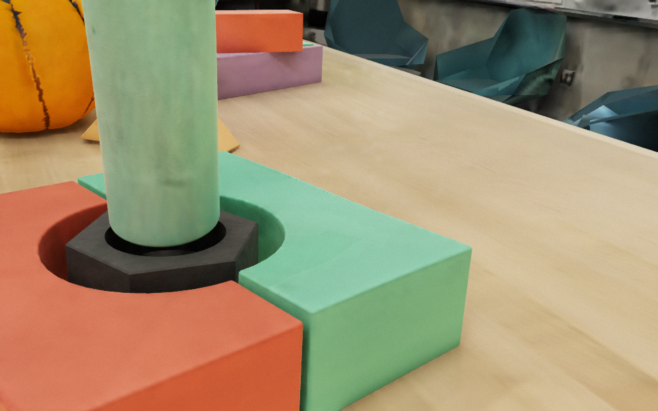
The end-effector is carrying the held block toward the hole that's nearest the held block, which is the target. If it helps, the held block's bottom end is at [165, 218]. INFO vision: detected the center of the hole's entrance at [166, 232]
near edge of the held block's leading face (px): [167, 249]
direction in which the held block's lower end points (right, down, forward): [-0.06, 0.85, 0.53]
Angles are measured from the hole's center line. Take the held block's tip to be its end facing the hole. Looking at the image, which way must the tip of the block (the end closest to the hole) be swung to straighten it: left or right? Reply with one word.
left
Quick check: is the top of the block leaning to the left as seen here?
Yes.
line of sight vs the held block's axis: 57 degrees
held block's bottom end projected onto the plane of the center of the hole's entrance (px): [166, 232]
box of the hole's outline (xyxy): [104, 211, 226, 256]
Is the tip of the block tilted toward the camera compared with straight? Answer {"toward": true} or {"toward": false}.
{"toward": false}
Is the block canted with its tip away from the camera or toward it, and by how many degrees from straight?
Tip away from the camera, 12°
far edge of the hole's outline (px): [165, 211]
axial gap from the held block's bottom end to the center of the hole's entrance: 6 mm
